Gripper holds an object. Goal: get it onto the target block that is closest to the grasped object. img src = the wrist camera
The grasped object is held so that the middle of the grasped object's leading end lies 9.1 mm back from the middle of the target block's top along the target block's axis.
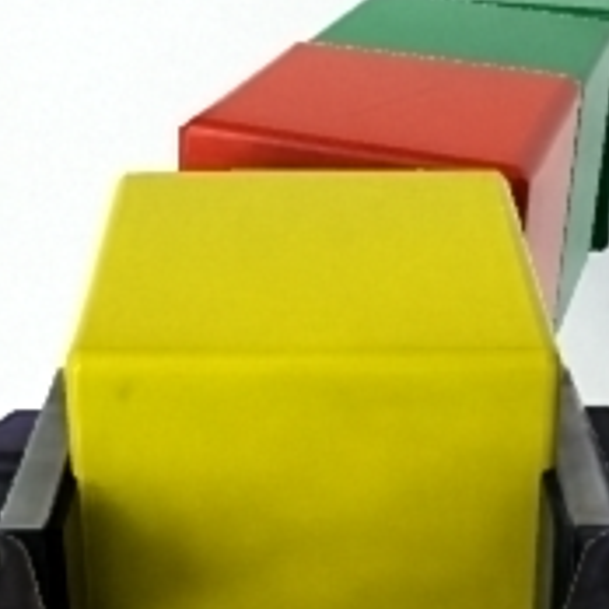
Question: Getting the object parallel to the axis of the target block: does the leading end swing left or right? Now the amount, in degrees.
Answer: right, 17°
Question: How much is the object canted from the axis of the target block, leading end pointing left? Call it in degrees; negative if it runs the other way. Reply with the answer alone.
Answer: 17
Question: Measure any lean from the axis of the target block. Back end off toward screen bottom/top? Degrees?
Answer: Toward screen bottom, 3°
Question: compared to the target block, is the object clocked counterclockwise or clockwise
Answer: counterclockwise
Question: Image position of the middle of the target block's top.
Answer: (336,314)
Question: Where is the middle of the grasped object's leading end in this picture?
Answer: (312,340)
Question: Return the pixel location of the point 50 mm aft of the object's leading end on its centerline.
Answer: (307,562)
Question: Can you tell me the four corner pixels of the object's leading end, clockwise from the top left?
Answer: (114,168), (506,166), (493,497), (135,500)
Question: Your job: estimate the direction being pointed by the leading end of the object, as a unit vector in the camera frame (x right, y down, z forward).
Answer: [-0.01, -0.37, 0.93]
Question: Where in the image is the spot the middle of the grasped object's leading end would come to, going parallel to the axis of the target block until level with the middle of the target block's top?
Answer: (332,314)
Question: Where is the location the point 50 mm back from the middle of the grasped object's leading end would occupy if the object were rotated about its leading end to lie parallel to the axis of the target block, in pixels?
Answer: (166,532)
